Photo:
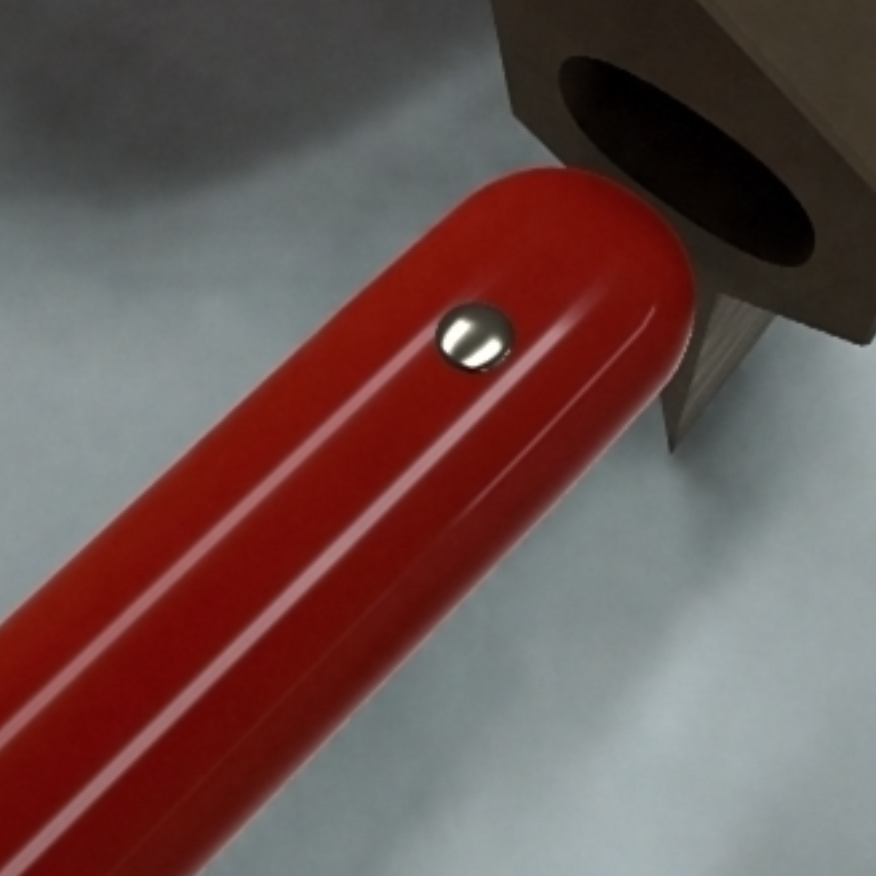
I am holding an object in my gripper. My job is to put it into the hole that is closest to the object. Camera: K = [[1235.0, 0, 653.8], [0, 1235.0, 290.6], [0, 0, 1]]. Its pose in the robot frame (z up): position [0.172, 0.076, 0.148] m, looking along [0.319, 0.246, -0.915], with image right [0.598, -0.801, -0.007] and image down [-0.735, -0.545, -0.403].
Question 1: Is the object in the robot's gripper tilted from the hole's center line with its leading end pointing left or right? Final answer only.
Right

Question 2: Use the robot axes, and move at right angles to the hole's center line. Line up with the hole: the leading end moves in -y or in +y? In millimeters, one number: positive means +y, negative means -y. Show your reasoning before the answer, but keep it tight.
Move right ≈ -0.2 mm, along [0.00, -0.95, -0.31]
Move away from the camera ≈ -1.7 mm, along [0.00, 0.31, -0.95]
y: -0.2 × -0.95 + -1.7 × 0.31 = -0.3 mm
So: -0.3

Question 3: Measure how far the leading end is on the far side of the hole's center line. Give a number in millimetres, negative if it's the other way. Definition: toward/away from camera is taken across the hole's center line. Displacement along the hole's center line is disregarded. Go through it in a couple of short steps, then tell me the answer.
Leading end at (643, 215), hole at (682, 164)
Gap along the axis ≈ 4.0 mm
Pushed straight in, it lands at (678, 173)
Its miss has a component of 9.9 px away from the camera
Scale that way ≈ 5.98 px/mm
Offset = 9.9 / 5.98 = 1.7 mm
So: 1.7

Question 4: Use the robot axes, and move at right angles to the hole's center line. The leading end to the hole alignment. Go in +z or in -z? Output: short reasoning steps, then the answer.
Move right ≈ -0.2 mm, along [0.00, -0.95, -0.31]
Move away from the camera ≈ -1.7 mm, along [0.00, 0.31, -0.95]
z: -0.2 × -0.31 + -1.7 × -0.95 = 1.7 mm
So: +z

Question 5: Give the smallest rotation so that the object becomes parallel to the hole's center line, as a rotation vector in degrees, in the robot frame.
[0, -10, 2]

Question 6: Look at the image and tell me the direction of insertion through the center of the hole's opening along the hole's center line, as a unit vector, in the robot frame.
[1.00, 0.00, 0.00]

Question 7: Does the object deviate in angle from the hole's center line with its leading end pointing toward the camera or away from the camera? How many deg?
Away, 9°

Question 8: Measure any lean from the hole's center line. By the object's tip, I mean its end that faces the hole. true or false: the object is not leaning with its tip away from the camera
false

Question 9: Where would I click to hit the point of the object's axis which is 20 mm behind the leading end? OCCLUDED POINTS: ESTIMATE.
(434, 418)

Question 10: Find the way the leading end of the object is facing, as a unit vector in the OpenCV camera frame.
[0.62, -0.63, 0.46]

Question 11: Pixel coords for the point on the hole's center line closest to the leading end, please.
(647, 206)

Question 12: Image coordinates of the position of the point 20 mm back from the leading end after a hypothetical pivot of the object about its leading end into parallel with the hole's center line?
(449, 446)
